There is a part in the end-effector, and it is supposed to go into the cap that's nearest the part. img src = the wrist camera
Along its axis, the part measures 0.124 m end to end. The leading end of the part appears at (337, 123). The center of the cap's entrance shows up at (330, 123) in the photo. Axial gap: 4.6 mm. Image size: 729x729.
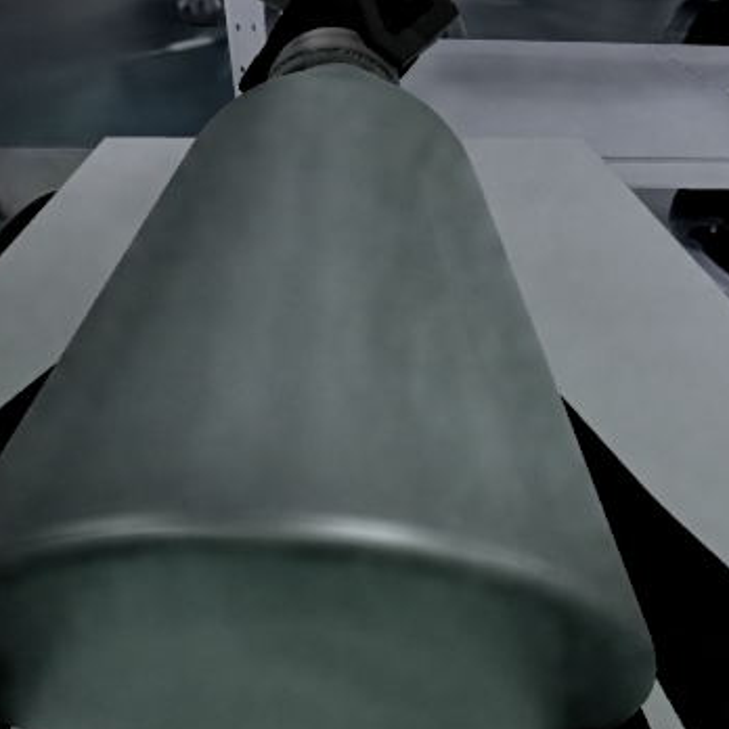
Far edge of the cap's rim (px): (324, 179)
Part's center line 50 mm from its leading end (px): (328, 221)
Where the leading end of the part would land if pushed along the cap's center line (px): (338, 116)
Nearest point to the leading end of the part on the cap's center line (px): (329, 129)
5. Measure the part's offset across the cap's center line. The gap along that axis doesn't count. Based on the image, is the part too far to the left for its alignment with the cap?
No
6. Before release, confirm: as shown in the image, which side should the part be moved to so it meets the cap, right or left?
Left
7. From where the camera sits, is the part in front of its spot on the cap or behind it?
in front
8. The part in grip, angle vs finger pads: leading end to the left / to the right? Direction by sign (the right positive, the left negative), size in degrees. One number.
0.7
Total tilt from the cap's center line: 0.1°
